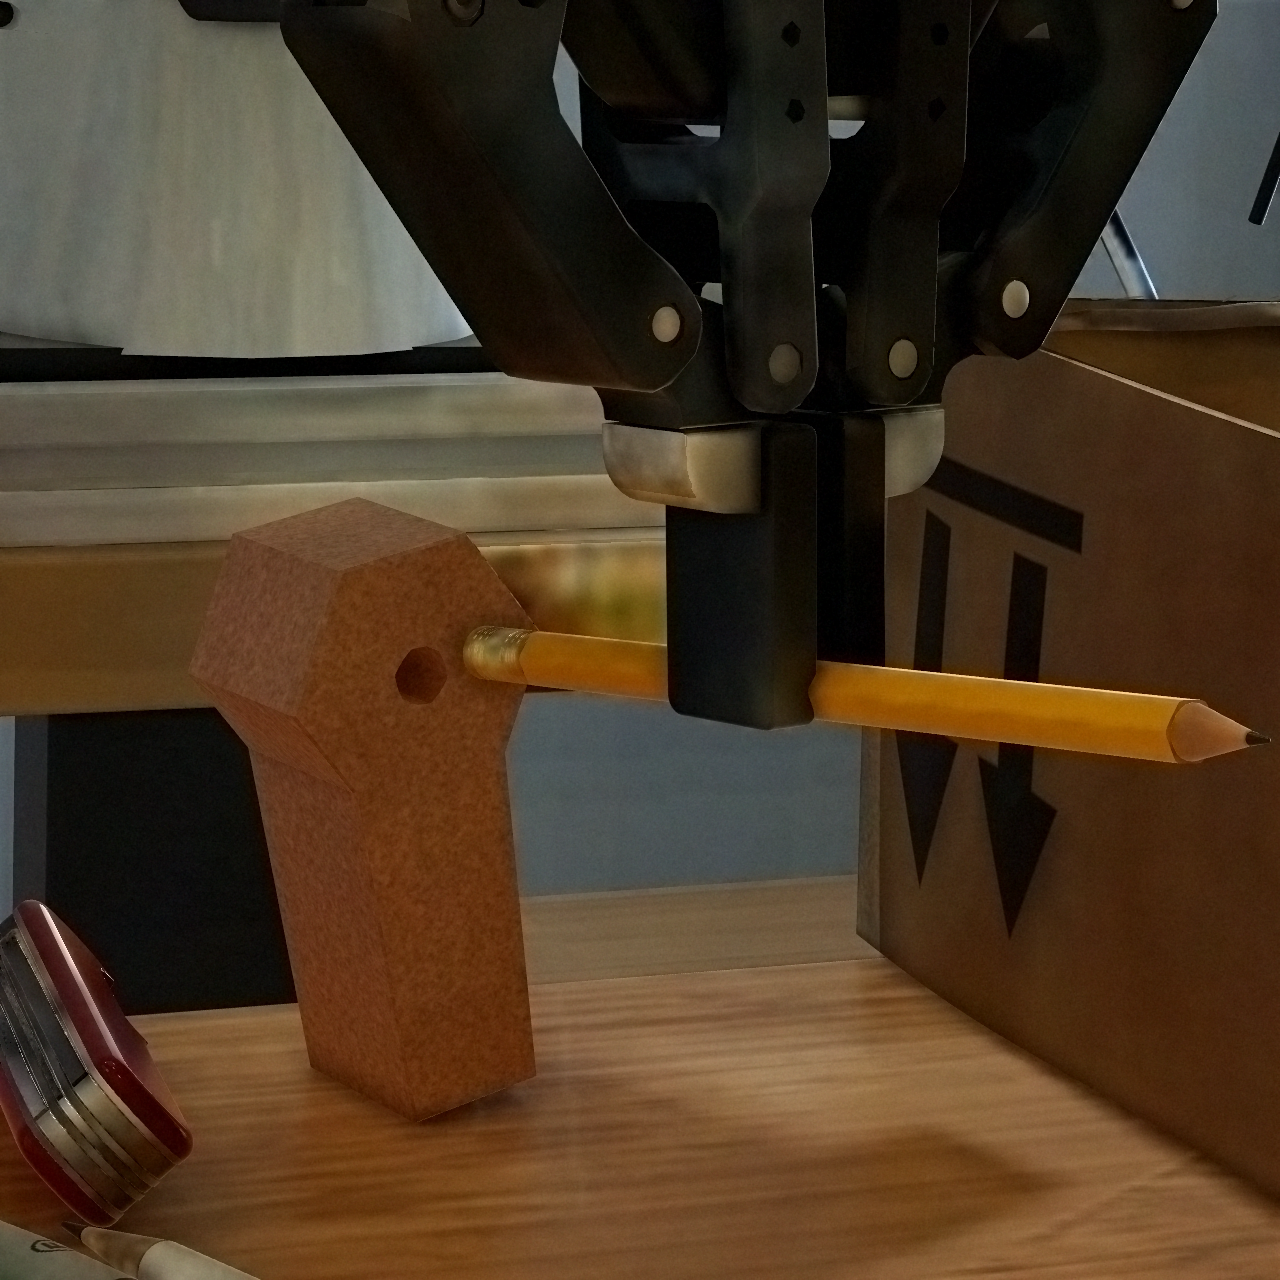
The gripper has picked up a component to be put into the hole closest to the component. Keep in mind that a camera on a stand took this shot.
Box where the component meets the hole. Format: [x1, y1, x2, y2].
[340, 490, 700, 850]
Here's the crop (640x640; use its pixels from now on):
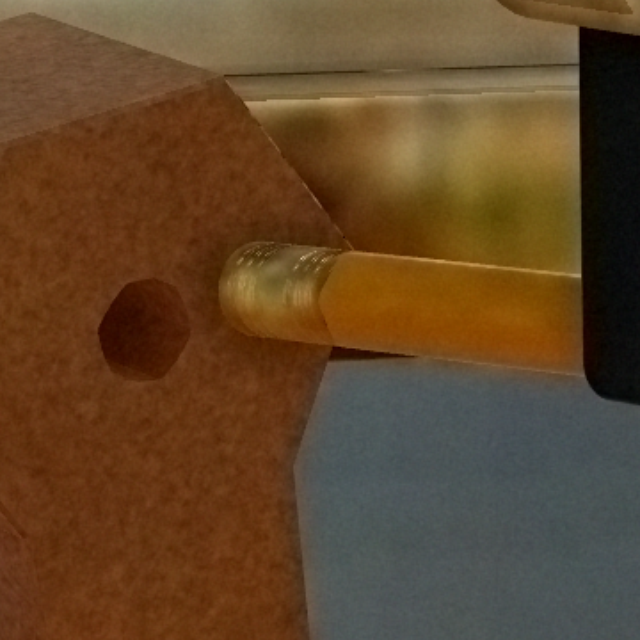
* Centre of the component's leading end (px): (257, 286)
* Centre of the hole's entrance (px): (144, 330)
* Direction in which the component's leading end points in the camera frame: [-0.61, -0.06, 0.79]
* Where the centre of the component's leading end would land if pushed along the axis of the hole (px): (145, 245)
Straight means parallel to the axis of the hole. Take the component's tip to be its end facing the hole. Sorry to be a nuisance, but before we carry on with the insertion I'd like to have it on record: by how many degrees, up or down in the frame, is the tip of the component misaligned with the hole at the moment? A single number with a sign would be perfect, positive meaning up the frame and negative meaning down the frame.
-8°
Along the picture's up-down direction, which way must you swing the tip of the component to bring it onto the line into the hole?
Upward
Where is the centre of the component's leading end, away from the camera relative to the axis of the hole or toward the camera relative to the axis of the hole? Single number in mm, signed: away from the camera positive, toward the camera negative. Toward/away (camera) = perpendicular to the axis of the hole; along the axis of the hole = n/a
-2.8
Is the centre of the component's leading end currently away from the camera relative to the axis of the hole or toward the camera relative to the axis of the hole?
Toward
